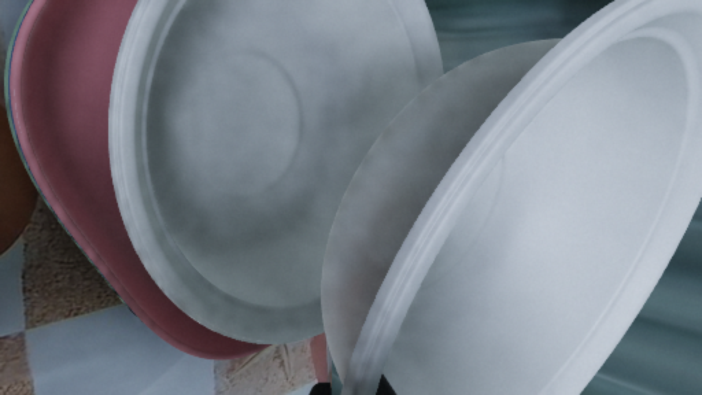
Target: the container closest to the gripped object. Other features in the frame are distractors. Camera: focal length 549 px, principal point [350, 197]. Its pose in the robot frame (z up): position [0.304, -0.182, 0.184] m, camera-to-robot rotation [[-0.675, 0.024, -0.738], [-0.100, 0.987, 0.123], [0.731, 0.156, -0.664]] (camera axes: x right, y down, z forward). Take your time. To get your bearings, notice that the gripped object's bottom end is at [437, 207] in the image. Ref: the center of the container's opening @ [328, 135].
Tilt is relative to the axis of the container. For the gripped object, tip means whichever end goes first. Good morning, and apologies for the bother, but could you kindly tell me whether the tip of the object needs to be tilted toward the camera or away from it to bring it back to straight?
Toward
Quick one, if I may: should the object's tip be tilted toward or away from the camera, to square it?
Toward
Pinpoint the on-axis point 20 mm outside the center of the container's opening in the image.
[376, 140]
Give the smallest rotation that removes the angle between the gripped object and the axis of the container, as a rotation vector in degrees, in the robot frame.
[17, -3, 0]
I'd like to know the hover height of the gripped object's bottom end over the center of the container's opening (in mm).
39.8 mm
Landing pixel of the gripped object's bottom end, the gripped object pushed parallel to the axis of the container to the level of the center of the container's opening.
[337, 187]
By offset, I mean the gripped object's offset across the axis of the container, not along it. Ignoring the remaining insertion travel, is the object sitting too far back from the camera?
Yes.
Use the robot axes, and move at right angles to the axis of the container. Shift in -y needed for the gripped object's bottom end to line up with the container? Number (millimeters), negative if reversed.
16.9
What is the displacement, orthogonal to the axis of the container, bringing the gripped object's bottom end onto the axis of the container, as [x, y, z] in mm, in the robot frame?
[6.3, -16.9, 0.0]
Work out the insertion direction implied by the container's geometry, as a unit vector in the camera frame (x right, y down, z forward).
[-0.73, -0.16, 0.66]
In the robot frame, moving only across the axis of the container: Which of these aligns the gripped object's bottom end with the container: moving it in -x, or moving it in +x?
+x
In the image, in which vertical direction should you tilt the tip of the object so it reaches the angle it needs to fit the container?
Down
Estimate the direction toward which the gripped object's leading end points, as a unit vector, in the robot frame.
[-0.05, -0.30, -0.95]
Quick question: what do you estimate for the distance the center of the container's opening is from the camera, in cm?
17.7 cm
